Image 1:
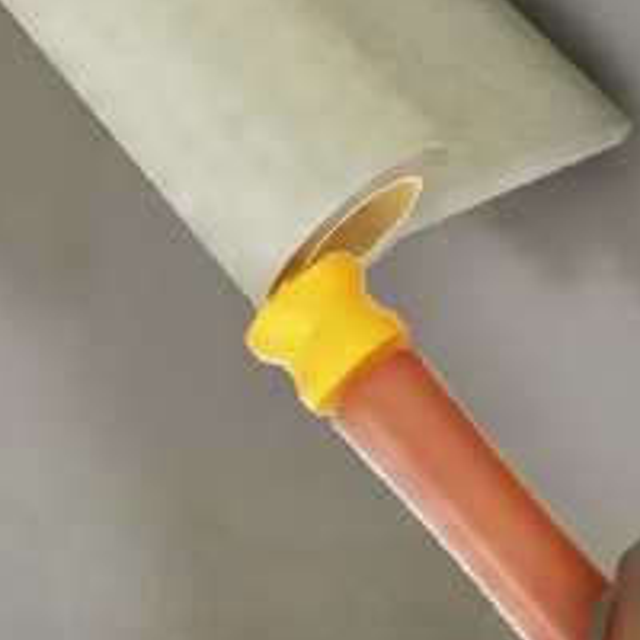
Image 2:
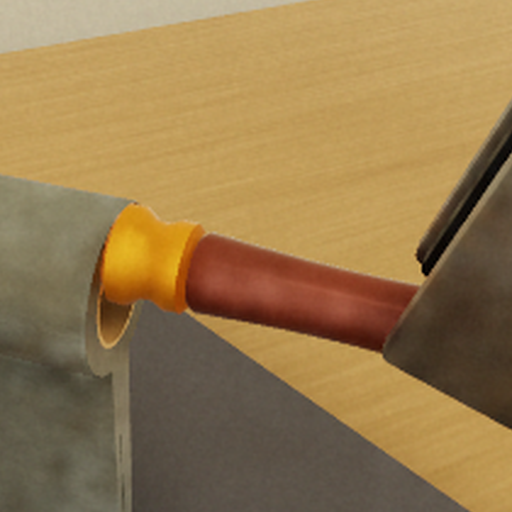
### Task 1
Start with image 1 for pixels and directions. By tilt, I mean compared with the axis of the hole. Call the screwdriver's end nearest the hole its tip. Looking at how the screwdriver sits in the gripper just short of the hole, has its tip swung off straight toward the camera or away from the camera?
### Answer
Its tip has swung 2° toward the camera.
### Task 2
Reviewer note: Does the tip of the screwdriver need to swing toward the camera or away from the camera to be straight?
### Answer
The tip needs to swing 2° away from the camera.
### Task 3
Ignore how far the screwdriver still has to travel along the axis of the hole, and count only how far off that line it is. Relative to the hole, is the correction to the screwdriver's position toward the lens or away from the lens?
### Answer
Away from the lens
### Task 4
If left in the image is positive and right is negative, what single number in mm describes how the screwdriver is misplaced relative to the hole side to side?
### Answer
+7.6 mm
